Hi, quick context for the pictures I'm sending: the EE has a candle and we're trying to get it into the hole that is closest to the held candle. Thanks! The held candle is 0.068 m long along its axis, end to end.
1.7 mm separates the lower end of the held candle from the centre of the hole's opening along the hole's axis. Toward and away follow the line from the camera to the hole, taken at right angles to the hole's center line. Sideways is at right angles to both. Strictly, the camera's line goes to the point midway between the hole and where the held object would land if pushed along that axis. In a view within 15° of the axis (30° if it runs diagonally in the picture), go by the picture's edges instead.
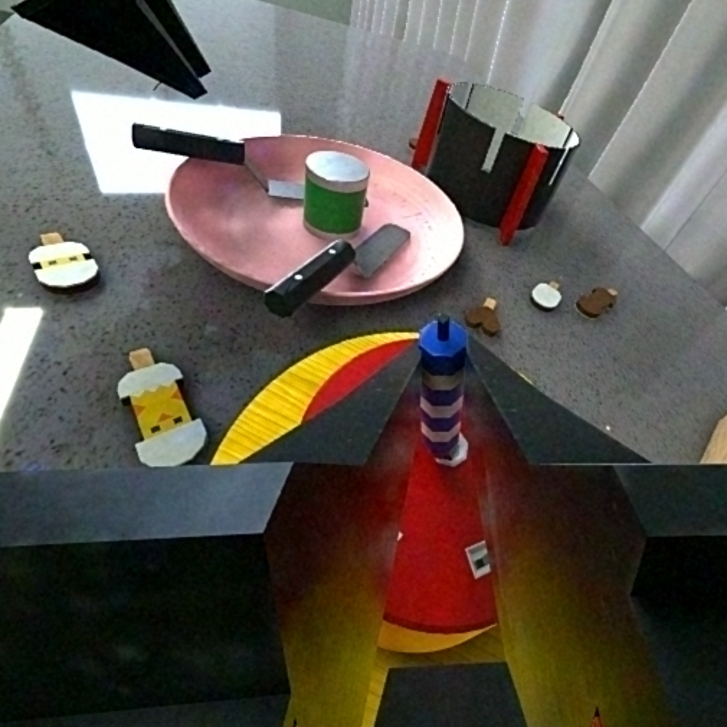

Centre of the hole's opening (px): [448, 445]
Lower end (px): [440, 451]
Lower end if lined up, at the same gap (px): [450, 443]
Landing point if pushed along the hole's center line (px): [439, 453]
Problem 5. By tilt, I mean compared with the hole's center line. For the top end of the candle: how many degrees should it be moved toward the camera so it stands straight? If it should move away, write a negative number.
-7°
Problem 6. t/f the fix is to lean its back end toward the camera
false
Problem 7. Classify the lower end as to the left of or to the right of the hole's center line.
Left
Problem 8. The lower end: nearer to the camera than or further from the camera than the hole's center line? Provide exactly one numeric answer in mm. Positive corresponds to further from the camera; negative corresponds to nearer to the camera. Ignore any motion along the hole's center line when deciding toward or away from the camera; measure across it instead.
-5
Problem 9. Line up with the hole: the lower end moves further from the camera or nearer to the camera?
Further
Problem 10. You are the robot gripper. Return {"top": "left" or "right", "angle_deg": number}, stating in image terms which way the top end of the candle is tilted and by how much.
{"top": "left", "angle_deg": 13}
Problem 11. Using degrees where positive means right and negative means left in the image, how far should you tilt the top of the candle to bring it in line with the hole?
13°
